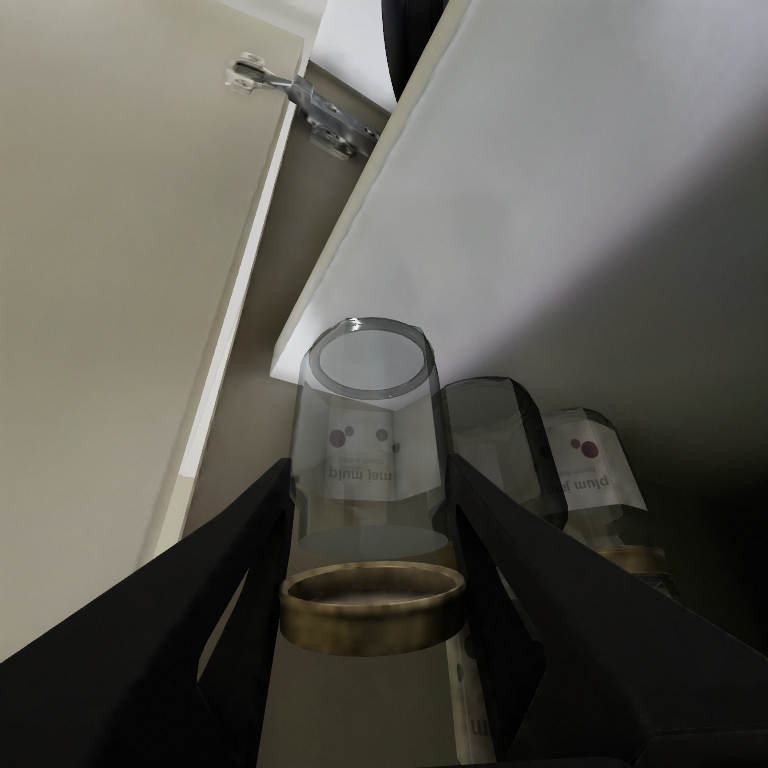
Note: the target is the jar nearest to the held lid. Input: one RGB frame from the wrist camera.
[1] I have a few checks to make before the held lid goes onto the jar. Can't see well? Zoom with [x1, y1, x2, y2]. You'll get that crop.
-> [240, 410, 550, 720]
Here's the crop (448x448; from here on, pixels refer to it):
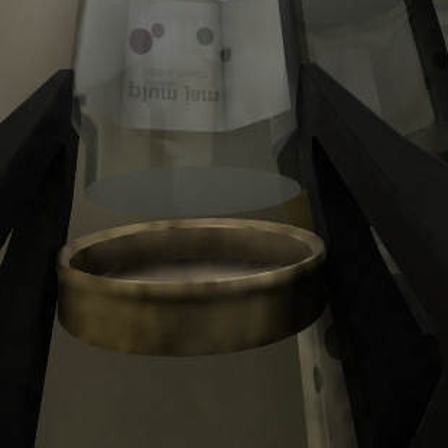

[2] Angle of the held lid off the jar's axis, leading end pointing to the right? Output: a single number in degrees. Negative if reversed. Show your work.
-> Leading end at [191, 243]
10 mm back along its center line: [193, 305]
If it were straight, that would be at [191, 307]
The difference has a component of 1.1 px to the right
At about 5.75 px/mm, that's 1.1 / 5.75 = 0.2 mm
Its tail end leans asin(0.2 / 10) = 1° that way, so its leading end points to the left
=> -1

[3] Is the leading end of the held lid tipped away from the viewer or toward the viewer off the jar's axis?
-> toward

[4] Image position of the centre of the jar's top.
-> [193, 195]

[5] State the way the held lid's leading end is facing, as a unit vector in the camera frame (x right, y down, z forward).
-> [-0.03, -0.97, 0.26]

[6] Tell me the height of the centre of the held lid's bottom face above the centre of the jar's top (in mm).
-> 8.3 mm

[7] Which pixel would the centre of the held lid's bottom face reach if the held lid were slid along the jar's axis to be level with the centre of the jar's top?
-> [191, 194]

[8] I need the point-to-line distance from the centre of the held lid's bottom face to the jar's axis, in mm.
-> 0.6 mm

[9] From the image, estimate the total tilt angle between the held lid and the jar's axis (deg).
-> 20°
